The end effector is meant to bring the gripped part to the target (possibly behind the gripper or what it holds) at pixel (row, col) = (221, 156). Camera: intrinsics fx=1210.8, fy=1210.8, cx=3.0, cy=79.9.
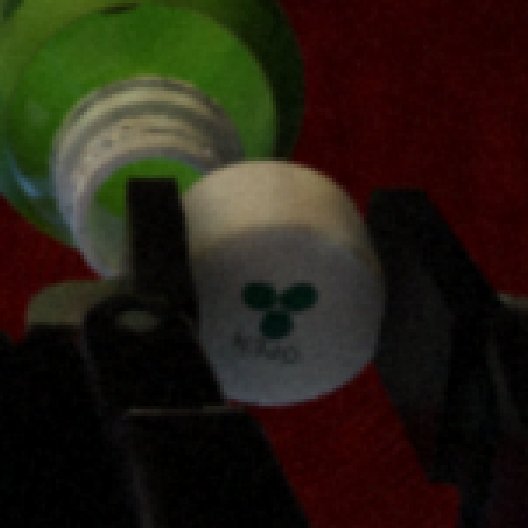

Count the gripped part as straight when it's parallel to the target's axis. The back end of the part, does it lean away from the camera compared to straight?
Yes
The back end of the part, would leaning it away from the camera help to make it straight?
No
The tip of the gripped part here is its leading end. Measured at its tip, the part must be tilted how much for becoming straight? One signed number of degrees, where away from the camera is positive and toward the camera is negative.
+6°
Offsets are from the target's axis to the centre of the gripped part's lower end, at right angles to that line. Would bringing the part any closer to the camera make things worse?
No
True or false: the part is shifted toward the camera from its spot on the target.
False
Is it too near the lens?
No
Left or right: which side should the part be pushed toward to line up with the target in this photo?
left
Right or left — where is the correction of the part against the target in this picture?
Left
